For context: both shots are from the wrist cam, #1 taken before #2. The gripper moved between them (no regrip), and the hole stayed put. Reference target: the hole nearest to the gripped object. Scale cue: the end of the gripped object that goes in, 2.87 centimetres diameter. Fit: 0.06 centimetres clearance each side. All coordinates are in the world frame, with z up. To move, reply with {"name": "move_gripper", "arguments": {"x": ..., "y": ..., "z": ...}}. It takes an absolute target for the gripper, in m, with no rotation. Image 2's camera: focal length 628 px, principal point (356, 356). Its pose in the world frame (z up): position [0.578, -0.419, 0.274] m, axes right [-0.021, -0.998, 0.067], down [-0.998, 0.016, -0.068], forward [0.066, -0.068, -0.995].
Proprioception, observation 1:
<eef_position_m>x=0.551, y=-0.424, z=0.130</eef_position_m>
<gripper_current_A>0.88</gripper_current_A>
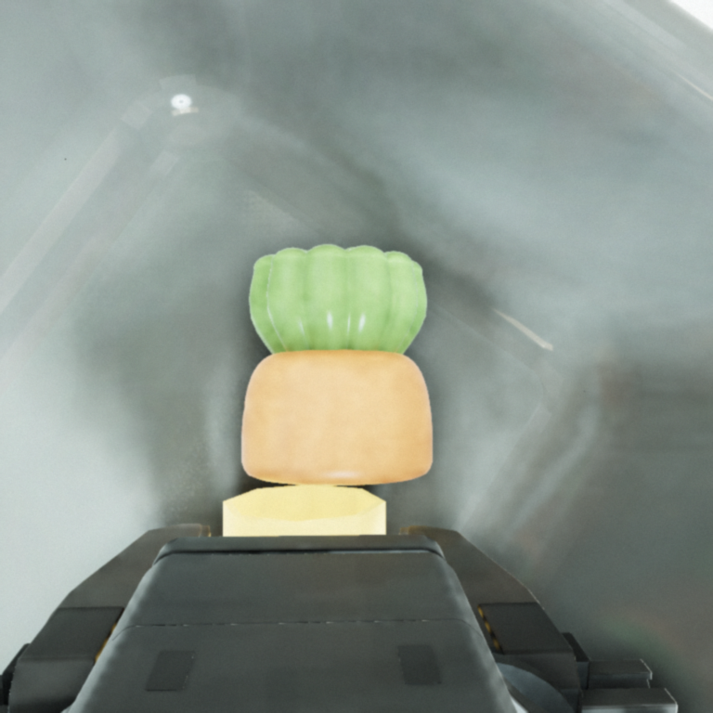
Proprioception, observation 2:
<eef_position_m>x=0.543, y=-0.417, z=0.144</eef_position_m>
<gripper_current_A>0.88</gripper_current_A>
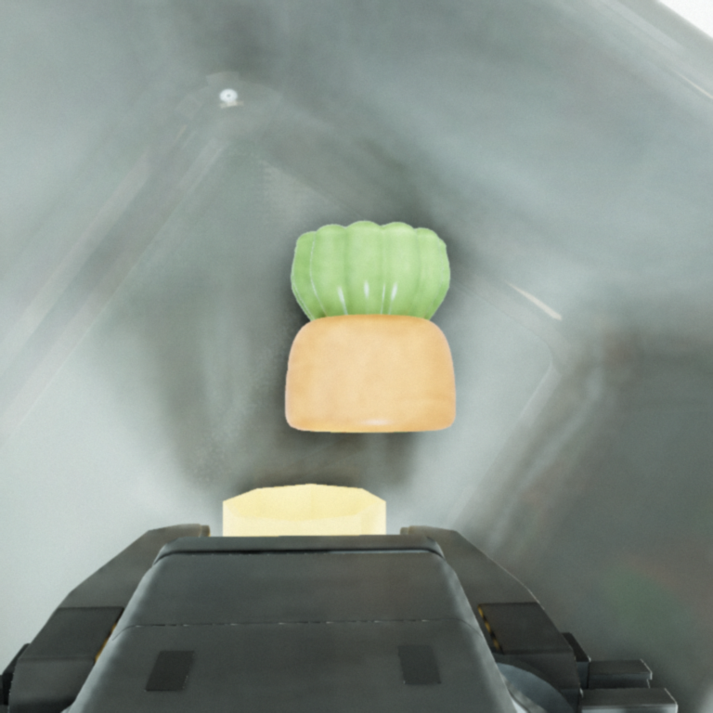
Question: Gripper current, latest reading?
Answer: 0.88 A

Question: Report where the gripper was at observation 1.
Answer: x=0.551, y=-0.424, z=0.130

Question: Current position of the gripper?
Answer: x=0.543, y=-0.417, z=0.144

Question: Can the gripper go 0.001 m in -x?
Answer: {"name": "move_gripper", "arguments": {"x": 0.542, "y": -0.417, "z": 0.144}}
